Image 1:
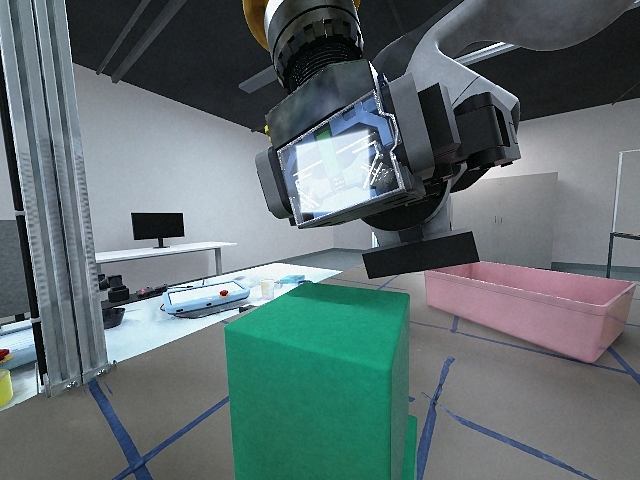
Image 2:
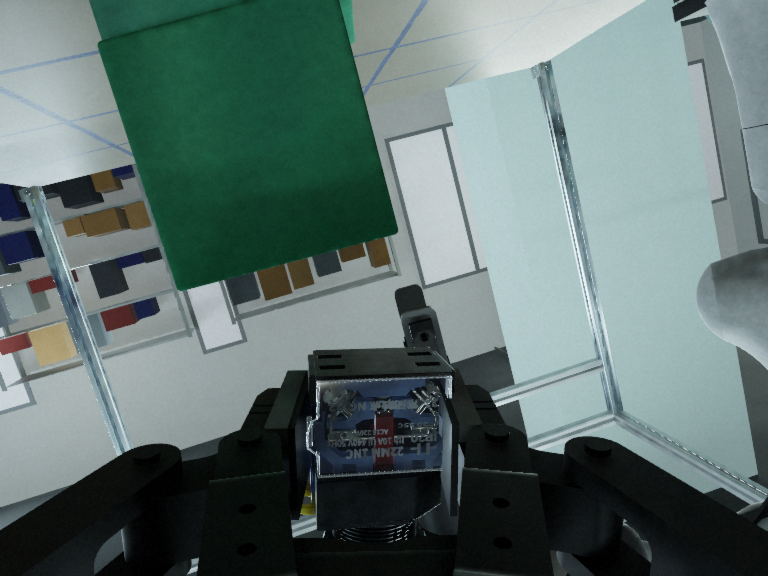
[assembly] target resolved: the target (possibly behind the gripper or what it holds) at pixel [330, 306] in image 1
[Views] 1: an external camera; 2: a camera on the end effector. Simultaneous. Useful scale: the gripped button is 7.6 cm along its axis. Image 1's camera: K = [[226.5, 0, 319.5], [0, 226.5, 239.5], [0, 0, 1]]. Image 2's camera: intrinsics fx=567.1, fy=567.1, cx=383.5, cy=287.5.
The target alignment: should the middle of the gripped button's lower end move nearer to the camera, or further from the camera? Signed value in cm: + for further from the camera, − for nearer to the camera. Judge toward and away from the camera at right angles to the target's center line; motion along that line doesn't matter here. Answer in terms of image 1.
0.30
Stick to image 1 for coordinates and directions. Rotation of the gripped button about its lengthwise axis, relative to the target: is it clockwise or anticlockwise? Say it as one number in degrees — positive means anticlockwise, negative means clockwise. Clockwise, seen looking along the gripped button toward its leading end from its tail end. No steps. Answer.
-7
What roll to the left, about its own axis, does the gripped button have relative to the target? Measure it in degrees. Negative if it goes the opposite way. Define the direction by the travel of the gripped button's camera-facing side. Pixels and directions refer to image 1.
7
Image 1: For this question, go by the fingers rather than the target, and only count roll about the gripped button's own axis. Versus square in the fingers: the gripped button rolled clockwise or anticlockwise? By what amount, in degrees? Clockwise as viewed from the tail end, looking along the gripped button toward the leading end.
7° clockwise
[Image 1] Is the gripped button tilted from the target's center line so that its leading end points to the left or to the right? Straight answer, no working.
right
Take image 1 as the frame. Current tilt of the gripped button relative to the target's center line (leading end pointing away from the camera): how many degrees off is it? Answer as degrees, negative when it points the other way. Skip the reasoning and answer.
-6
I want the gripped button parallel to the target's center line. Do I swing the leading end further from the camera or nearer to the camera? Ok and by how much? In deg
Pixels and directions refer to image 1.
6° further
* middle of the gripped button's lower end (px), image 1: (362, 213)
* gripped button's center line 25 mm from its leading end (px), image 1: (341, 137)
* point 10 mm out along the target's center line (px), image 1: (329, 277)
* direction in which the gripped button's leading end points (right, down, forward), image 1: [0.25, 0.97, -0.04]
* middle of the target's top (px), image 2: (301, 252)
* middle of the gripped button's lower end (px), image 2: (377, 360)
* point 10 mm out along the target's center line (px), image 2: (313, 291)
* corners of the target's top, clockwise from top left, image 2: (175, 293), (232, 265), (391, 223), (400, 233)
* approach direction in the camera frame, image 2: [-0.26, -0.95, -0.15]
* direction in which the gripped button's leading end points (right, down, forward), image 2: [0.01, -0.99, -0.13]
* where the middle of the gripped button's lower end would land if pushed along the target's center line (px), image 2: (345, 241)
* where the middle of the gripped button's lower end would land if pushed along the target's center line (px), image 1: (362, 310)
